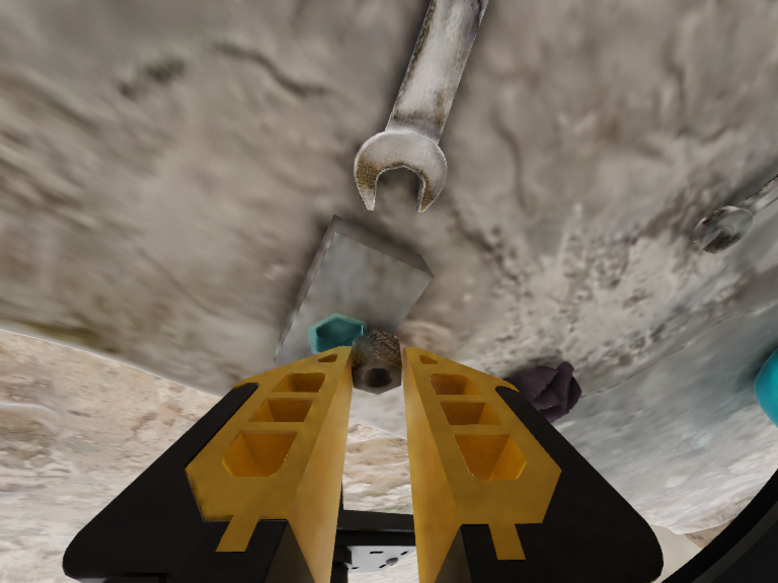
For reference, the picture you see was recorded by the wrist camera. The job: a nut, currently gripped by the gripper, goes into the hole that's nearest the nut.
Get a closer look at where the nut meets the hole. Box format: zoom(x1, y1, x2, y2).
zoom(270, 240, 470, 440)
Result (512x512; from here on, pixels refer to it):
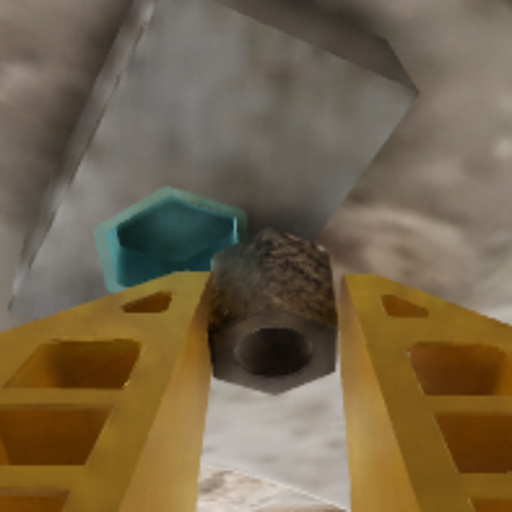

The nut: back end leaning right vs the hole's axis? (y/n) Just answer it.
No

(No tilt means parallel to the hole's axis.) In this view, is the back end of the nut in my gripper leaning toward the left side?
Yes

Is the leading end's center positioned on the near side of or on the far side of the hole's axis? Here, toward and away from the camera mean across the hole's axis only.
Far side

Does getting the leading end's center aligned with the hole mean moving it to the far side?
No

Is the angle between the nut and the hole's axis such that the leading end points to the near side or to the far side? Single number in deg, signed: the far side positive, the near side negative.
0
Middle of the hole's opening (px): [175, 251]
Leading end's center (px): [272, 276]
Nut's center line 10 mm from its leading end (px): [273, 329]
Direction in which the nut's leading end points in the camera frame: [-0.06, -0.57, 0.82]
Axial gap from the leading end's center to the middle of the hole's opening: 3 mm
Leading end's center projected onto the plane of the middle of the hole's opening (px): [269, 263]
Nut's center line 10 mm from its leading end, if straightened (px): [281, 328]
